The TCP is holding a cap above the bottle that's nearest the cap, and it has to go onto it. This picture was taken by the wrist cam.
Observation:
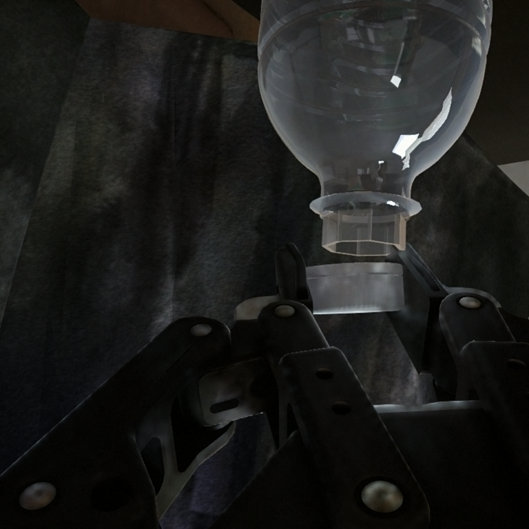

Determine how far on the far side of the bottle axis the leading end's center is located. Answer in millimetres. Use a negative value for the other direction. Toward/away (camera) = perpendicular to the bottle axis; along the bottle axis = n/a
-3.1
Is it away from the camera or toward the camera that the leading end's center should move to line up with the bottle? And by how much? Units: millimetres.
3.1 mm away
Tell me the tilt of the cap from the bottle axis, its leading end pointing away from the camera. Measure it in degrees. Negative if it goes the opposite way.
-4
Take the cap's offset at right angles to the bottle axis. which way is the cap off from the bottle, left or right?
left
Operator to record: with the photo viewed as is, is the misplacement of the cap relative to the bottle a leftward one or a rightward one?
Leftward
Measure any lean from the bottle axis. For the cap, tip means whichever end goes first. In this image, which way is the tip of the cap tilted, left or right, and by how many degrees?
Left, 5 degrees
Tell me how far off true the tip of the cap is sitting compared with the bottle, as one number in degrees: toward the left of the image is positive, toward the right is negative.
5°
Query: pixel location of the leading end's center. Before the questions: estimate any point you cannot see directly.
(349, 268)
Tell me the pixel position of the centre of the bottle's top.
(363, 248)
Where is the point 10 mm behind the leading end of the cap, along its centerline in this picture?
(351, 304)
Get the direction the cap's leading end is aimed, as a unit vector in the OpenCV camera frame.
[-0.04, -0.99, 0.10]
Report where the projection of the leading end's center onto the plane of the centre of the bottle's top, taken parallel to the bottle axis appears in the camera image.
(349, 246)
